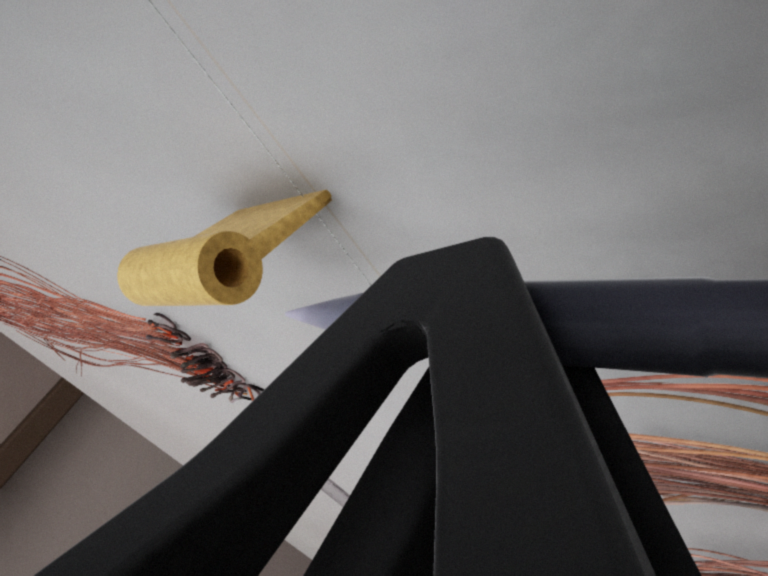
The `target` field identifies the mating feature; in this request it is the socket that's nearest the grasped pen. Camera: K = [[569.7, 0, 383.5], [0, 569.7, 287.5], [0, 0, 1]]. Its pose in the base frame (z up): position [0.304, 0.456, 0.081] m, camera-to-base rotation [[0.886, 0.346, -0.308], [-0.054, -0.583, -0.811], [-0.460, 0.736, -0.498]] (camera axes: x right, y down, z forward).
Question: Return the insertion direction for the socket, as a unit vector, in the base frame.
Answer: [-0.84, -0.55, 0.00]

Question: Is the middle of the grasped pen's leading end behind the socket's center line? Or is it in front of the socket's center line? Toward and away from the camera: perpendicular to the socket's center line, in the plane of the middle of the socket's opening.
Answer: In front

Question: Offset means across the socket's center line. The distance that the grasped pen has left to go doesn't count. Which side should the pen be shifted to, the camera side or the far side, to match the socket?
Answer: The far side, 9.0 mm.

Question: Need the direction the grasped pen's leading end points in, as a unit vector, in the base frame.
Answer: [-0.86, -0.51, 0.02]

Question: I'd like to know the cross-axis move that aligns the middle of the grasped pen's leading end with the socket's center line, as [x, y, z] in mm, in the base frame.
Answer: [0.0, 0.0, -12.7]

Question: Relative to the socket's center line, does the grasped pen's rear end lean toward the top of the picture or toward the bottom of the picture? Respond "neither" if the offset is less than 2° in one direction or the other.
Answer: neither

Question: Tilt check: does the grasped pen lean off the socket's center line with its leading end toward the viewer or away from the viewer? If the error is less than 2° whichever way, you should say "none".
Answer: Toward

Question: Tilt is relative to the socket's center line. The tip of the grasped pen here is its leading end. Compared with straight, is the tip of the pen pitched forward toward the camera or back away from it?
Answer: The tip is pitched forward toward the camera.
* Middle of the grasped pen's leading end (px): (286, 314)
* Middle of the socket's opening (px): (231, 267)
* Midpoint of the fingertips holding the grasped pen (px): (480, 289)
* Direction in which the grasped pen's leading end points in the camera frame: [-0.74, 0.01, 0.67]
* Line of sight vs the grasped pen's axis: 38°
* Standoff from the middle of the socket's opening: 31.1 mm
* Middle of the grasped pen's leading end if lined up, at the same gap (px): (327, 258)
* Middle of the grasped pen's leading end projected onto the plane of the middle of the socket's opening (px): (193, 313)
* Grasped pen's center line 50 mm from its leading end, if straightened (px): (586, 315)
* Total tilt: 3°
